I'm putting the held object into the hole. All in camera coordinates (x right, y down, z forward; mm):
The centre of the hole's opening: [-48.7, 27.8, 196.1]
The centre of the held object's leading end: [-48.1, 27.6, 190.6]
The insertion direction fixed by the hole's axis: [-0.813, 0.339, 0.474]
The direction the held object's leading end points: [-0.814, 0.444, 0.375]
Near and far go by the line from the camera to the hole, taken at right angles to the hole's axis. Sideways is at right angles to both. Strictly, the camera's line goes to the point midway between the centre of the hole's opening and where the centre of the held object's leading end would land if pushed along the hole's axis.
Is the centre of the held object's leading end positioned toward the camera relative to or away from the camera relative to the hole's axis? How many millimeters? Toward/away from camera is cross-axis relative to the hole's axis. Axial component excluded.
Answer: 5 mm toward
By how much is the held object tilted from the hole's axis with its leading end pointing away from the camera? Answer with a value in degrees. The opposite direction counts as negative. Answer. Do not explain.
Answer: -5.9
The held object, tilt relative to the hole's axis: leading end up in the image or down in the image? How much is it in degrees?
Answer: 5.8° down
